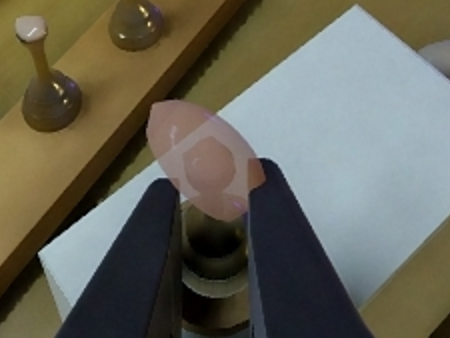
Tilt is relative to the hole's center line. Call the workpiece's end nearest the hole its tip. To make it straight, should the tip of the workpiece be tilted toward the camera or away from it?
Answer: The tip should be tilted 5° toward the camera.
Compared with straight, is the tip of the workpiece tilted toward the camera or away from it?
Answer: The tip is tilted 5° away from the camera.
